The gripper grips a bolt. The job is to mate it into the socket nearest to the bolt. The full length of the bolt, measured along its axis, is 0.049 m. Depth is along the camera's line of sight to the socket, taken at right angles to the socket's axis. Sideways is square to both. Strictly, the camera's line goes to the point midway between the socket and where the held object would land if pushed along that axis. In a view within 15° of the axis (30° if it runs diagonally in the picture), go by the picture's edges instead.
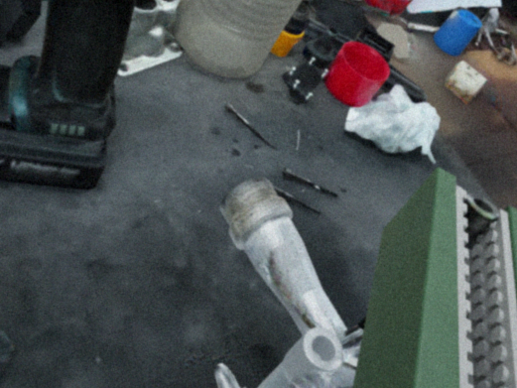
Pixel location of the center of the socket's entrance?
[323, 347]
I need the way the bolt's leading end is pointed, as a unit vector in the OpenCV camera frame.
[-0.50, 0.72, 0.47]
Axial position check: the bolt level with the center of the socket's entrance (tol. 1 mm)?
no
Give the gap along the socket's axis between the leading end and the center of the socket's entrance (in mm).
12.3 mm
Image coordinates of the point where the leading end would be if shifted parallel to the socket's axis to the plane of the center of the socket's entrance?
[342, 353]
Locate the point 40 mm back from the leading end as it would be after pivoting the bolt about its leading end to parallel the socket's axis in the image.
[458, 234]
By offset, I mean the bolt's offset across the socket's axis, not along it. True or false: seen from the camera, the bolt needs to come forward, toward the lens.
True
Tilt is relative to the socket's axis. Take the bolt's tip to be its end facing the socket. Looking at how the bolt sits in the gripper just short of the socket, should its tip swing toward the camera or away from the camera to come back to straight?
Its tip should swing 2° away from the camera.
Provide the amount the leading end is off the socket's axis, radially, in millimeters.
5.3 mm
